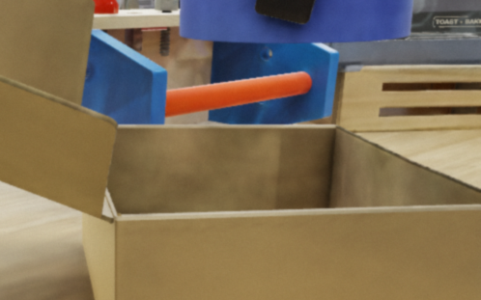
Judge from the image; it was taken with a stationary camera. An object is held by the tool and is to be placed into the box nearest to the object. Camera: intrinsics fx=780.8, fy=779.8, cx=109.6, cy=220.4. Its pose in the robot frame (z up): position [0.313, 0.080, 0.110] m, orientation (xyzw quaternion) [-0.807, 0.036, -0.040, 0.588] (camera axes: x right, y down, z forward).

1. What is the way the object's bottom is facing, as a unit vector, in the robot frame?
[0.04, -0.01, -1.00]
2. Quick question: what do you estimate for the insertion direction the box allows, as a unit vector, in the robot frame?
[0.00, 0.00, -1.00]
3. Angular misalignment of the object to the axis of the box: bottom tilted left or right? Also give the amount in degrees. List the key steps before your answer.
Bottom at (291, 34)
10 mm back along its center line: (292, 11)
If it were straight, that would be at (293, 11)
The difference has a component of 0.9 px left
At about 2.24 px/mm, that's 0.9 / 2.24 = 0.4 mm
Its rear end leans asin(0.4 / 10) = 2° that way, so its bottom points right
So: right, 2 degrees
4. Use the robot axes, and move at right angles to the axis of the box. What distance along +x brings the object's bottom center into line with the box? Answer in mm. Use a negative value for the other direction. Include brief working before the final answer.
Move right ≈ -14.5 mm, along [0.95, -0.31, 0.00]
Move to the far side ≈ -26.1 mm, along [0.31, 0.95, 0.00]
x: -14.5 × 0.95 + -26.1 × 0.31 = -21.9 mm
So: -21.9
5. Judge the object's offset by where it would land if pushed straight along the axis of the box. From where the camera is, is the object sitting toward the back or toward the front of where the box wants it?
back
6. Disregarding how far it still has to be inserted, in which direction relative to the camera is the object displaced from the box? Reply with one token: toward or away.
away
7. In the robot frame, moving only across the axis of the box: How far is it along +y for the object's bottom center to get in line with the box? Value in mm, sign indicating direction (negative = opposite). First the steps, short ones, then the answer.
Move right ≈ -14.5 mm, along [0.95, -0.31, 0.00]
Move to the far side ≈ -26.1 mm, along [0.31, 0.95, 0.00]
y: -14.5 × -0.31 + -26.1 × 0.95 = -20.3 mm
So: -20.3
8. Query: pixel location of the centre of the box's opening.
(248, 160)
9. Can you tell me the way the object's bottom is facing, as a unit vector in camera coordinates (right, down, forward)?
[0.02, 0.95, 0.30]
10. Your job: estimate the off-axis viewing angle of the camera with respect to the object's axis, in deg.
86 degrees
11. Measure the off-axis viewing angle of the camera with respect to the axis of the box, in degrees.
77 degrees
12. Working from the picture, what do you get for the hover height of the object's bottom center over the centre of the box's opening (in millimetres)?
55.0 mm
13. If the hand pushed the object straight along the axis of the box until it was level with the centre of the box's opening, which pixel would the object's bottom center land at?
(280, 150)
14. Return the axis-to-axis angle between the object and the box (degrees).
2 degrees
